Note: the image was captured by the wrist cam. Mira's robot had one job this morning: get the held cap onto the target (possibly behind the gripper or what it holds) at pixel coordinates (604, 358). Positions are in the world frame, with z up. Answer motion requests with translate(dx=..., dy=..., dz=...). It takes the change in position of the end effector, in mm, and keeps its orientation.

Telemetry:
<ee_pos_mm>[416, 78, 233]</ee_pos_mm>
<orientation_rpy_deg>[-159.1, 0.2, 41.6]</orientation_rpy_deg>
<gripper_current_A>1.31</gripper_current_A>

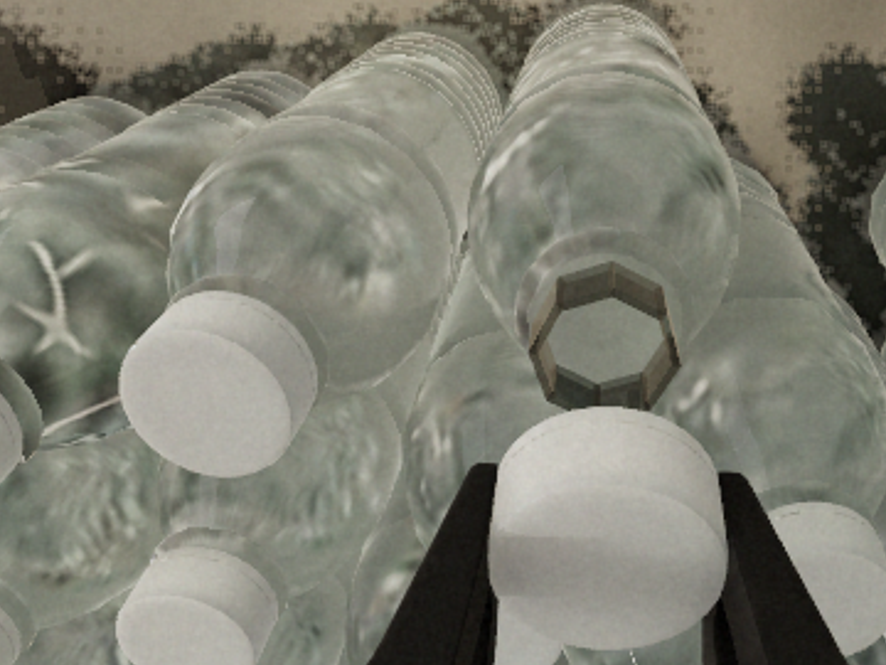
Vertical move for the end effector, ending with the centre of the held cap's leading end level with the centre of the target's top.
translate(dx=0, dy=0, dz=-27)
